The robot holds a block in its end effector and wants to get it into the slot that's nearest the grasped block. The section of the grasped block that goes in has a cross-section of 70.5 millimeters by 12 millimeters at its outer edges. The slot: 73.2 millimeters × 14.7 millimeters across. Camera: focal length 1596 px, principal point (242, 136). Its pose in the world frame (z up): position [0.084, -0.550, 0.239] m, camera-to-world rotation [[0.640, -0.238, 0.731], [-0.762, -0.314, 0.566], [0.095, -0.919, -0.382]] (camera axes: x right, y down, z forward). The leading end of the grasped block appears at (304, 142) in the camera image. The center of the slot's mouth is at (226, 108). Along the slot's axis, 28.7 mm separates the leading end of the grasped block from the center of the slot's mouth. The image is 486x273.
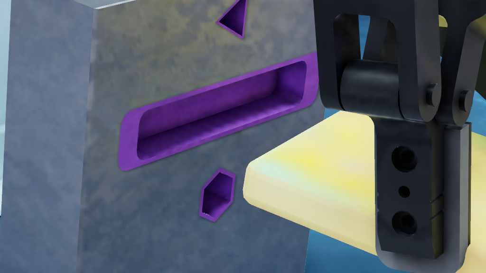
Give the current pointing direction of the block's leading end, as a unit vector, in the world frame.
[-0.15, 0.99, 0.06]

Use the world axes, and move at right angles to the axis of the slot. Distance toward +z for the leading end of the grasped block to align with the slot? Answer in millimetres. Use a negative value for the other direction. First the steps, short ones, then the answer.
Move toward the bottom of the picture ≈ -0.9 mm, along [-0.45, 0.00, -0.89]
Move further from the camera ≈ 0.2 mm, along [0.89, 0.00, -0.45]
z: -0.9 × -0.89 + 0.2 × -0.45 = 0.7 mm
So: 0.7

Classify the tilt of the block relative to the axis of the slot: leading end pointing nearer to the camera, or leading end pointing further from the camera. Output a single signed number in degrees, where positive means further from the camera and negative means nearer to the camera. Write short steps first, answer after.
Leading end at (304, 142)
50 mm back along its center line: (469, 205)
If it were straight, that would be at (457, 204)
The difference has a component of 14.1 px further from the camera
At about 1.73 px/mm, that's 14.1 / 1.73 = 8.2 mm
Its tail end leans asin(8.2 / 50) = 9° that way, so its leading end points nearer to the camera
So: -9

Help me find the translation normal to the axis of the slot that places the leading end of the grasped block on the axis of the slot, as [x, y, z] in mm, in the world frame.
[0.6, 0.0, 0.7]

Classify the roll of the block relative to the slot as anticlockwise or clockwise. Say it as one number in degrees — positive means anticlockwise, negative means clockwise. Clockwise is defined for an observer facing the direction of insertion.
0

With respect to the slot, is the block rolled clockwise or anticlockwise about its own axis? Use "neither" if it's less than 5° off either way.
neither

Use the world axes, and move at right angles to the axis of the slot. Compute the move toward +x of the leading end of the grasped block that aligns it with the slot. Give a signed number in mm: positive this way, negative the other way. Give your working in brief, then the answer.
Move toward the bottom of the picture ≈ -0.9 mm, along [-0.45, 0.00, -0.89]
Move further from the camera ≈ 0.2 mm, along [0.89, 0.00, -0.45]
x: -0.9 × -0.45 + 0.2 × 0.89 = 0.6 mm
So: 0.6

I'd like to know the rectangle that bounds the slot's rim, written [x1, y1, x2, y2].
[135, 58, 308, 162]

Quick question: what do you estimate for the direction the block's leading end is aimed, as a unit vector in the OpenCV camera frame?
[-0.84, -0.33, 0.42]

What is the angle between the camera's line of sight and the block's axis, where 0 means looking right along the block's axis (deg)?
67°

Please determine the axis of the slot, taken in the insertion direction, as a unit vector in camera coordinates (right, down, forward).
[-0.76, -0.31, 0.57]

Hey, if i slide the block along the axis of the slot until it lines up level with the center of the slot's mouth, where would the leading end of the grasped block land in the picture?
(224, 110)

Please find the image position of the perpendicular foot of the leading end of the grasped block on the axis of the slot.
(305, 139)

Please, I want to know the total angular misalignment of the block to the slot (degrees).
9°
